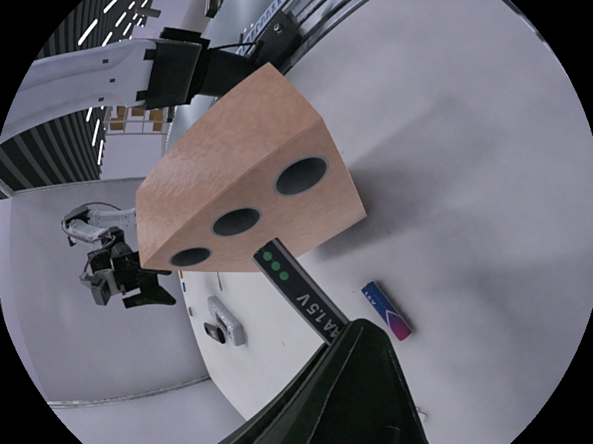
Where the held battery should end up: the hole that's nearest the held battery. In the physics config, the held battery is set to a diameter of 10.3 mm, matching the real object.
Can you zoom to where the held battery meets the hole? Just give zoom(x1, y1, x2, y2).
zoom(120, 120, 360, 360)
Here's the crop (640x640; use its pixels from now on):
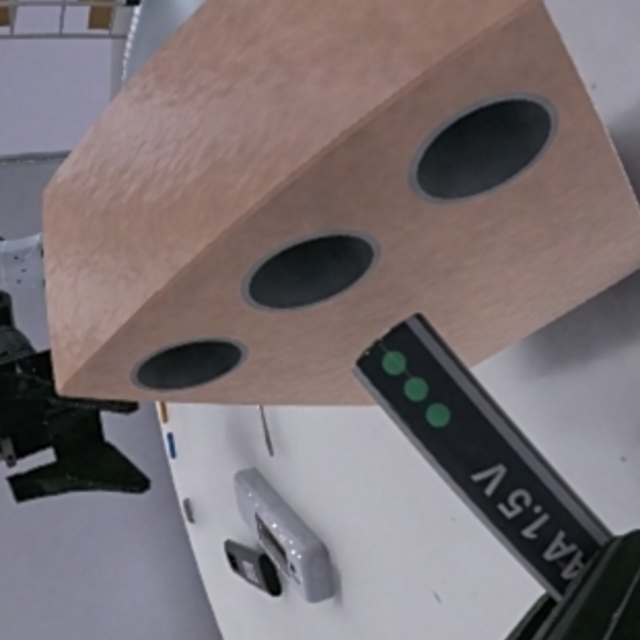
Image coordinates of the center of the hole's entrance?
[312, 274]
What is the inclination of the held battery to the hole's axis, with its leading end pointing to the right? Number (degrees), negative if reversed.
-17
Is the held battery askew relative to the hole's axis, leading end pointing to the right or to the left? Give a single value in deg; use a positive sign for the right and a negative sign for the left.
-17
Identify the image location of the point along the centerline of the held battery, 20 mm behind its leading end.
[499, 474]
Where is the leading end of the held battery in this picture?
[383, 338]
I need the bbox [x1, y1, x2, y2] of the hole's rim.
[248, 235, 373, 308]
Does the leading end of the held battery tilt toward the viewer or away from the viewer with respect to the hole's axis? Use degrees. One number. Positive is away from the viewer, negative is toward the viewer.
-11
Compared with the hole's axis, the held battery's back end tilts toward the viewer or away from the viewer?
away
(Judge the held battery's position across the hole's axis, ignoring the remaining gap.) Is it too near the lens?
Yes
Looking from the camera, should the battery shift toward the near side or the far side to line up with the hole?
Far side
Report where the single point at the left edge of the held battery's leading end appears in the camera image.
[348, 367]
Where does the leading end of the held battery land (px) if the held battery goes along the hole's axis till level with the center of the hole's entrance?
[349, 254]
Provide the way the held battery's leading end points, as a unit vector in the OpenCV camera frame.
[-0.65, -0.75, 0.12]
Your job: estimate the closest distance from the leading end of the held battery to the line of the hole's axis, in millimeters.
5.3
